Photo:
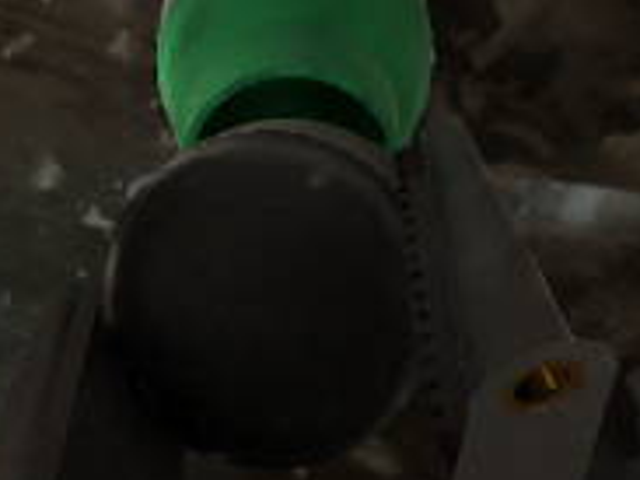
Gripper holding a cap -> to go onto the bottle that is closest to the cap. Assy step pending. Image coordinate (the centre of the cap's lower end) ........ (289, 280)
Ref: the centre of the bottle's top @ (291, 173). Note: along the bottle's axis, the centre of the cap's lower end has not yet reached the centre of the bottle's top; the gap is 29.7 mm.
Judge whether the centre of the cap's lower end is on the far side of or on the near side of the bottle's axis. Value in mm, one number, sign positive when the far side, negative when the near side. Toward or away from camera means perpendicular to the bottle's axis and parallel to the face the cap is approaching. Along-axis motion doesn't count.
-0.1
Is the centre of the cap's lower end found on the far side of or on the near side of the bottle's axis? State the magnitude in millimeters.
Near side, 0.1 mm
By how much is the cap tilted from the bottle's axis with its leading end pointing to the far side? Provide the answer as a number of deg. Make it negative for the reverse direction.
18.8
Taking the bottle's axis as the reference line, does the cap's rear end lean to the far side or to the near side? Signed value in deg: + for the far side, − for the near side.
-18.8
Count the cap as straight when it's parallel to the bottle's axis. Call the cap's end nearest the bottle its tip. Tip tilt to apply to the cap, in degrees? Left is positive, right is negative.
+8.6°
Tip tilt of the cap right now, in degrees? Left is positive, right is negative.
-8.6°
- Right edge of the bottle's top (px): (404, 175)
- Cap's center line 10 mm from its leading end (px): (275, 294)
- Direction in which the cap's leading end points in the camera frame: [0.18, -0.15, 0.97]
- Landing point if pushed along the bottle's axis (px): (292, 172)
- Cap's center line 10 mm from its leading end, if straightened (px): (288, 323)
